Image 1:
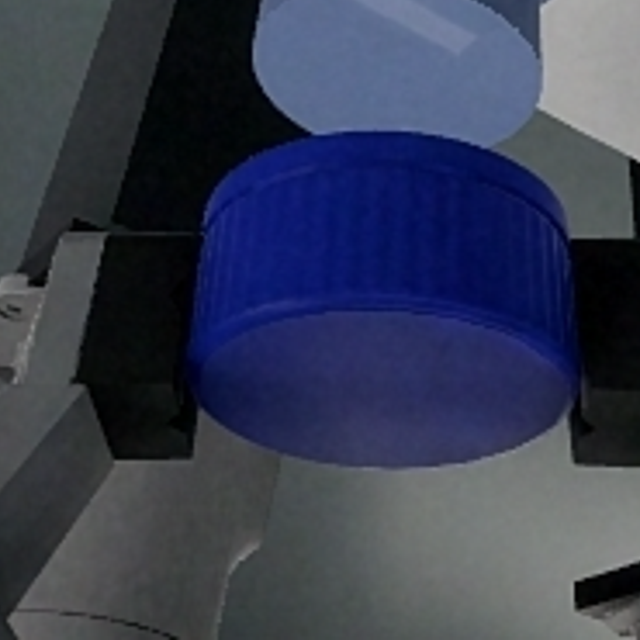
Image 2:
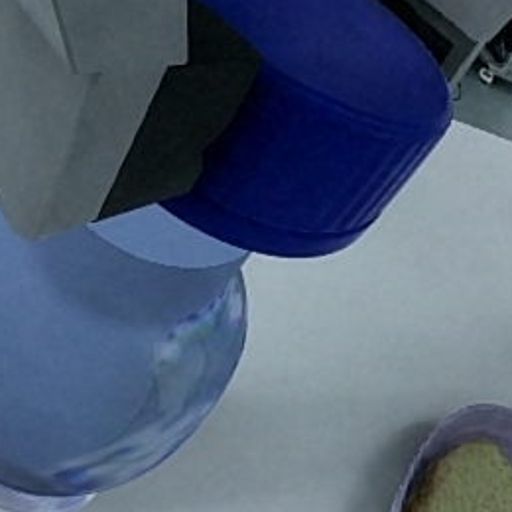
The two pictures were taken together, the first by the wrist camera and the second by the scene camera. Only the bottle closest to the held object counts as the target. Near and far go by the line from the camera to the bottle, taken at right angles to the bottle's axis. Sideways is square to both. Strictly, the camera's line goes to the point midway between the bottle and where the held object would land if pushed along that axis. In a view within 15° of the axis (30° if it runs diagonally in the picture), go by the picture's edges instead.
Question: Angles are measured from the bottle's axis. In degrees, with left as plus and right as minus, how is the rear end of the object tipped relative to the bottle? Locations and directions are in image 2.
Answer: -1.8°

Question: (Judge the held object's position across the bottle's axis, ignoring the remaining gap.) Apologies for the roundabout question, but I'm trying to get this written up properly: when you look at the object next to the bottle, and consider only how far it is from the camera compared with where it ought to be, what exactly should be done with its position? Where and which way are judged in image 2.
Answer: Move it farther from the camera

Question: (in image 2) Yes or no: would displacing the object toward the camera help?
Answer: No

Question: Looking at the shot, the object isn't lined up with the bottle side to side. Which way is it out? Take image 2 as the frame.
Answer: Right

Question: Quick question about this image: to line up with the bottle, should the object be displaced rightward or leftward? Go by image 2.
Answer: It should be displaced leftward.

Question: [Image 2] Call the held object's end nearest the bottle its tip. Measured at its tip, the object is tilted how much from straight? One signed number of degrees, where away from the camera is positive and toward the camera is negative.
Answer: -3.0°

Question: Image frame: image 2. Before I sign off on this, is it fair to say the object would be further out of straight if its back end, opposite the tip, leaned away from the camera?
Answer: Yes
